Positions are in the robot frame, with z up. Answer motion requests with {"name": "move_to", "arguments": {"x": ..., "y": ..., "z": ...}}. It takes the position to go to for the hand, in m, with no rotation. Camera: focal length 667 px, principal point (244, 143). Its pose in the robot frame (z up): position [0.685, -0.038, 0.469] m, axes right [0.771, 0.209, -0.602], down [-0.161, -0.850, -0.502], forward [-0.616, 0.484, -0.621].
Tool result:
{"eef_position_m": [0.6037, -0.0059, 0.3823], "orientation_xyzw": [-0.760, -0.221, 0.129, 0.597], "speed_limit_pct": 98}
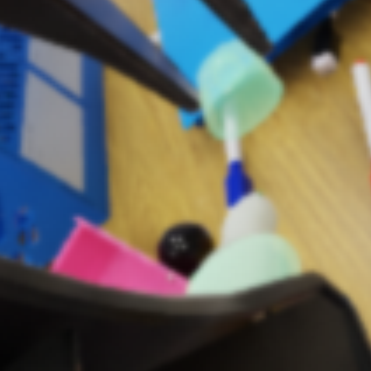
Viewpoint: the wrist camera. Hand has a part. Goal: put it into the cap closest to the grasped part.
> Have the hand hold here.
{"name": "move_to", "arguments": {"x": 0.6037, "y": -0.0059, "z": 0.3823}}
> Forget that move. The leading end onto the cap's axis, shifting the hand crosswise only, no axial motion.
{"name": "move_to", "arguments": {"x": 0.6100, "y": -0.0002, "z": 0.3849}}
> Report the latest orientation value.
[-0.760, -0.221, 0.129, 0.597]
